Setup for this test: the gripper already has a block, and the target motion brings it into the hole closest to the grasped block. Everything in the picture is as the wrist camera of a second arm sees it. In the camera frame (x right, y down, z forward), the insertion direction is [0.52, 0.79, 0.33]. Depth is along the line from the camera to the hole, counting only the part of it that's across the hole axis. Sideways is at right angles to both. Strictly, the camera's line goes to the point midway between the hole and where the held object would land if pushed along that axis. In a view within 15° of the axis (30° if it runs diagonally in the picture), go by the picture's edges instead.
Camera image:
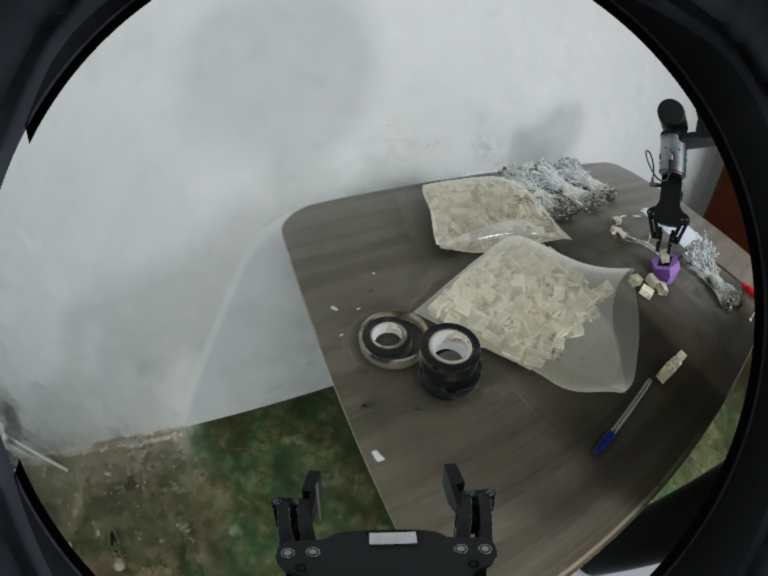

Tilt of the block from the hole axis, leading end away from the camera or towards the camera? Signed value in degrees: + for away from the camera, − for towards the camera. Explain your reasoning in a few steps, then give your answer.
If it were straight, the block would be seen about 57° from end-on
It's seen about 44° from end-on
Its back end leans 57 - 44 = 13° towards the camera, so its leading end points away from the camera
Final answer: 13
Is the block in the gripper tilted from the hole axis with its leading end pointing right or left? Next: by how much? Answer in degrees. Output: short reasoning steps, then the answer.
Leading end at [664, 258]
10 mm back along its center line: [664, 254]
If it were straight, that would be at [663, 254]
The difference has a component of 0.6 px right
At about 0.47 px/mm, that's 0.6 / 0.47 = 1.3 mm
Its back end leans asin(1.3 / 10) = 7° that way, so its leading end points left
Final answer: left, 7°
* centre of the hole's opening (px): [665, 261]
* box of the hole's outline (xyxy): [658, 256, 671, 265]
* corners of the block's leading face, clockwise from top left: [659, 254], [667, 253], [669, 262], [661, 263]
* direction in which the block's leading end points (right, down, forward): [0.55, 0.63, 0.55]
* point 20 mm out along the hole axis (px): [663, 252]
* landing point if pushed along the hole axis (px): [665, 260]
